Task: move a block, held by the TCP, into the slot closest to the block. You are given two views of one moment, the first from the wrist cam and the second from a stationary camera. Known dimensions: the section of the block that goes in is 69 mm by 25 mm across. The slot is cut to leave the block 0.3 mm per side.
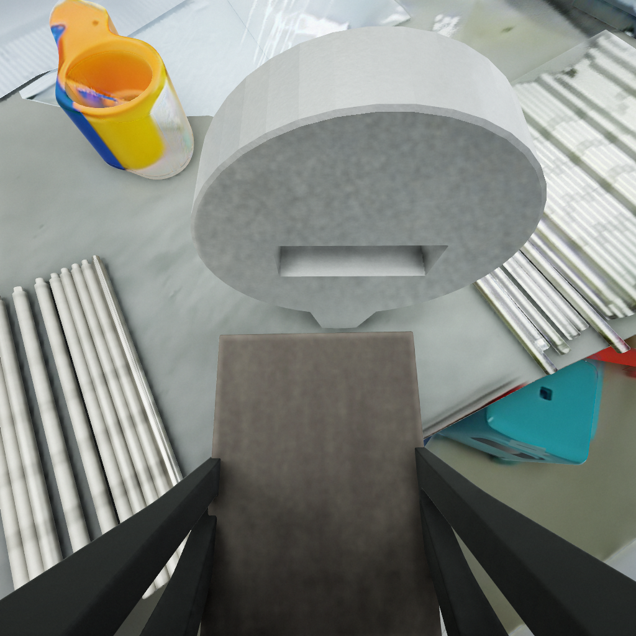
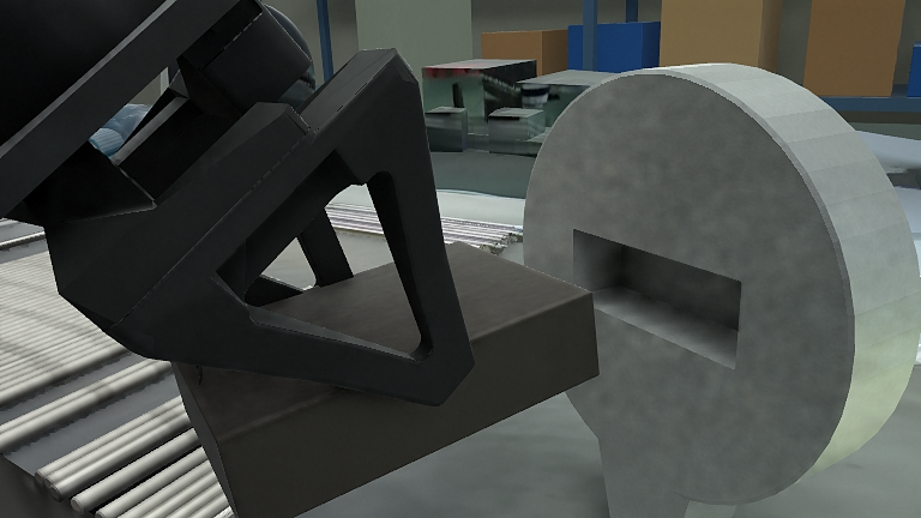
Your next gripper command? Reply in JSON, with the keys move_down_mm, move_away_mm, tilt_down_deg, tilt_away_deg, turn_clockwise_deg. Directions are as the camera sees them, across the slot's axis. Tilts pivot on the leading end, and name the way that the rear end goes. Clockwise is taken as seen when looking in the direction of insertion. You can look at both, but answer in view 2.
{"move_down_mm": 7.3, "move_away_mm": -15.8, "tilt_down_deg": -5, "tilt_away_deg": -2, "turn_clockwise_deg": 1}
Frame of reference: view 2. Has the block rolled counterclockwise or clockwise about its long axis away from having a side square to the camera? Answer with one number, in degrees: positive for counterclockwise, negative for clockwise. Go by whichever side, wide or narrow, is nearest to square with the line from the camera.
-27
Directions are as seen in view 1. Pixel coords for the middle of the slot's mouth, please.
(356, 262)
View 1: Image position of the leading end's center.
(316, 338)
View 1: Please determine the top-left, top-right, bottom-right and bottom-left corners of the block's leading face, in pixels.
(218, 334), (413, 330), (395, 341), (238, 344)
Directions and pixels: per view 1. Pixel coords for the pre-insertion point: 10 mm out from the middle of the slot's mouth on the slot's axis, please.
(357, 283)
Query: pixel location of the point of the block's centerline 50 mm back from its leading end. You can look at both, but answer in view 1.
(318, 477)
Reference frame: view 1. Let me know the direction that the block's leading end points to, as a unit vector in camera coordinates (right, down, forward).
[-0.02, -0.97, 0.23]
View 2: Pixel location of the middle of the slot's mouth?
(644, 291)
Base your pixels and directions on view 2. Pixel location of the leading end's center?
(522, 299)
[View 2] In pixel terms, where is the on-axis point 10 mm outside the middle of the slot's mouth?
(620, 298)
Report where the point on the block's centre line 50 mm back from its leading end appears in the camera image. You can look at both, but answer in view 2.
(374, 356)
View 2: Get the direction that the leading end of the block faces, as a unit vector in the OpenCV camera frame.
[0.85, -0.28, 0.44]
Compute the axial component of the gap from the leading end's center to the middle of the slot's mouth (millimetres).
34 mm
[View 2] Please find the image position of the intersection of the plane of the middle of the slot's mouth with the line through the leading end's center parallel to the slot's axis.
(606, 277)
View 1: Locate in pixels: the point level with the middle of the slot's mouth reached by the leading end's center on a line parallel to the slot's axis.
(315, 263)
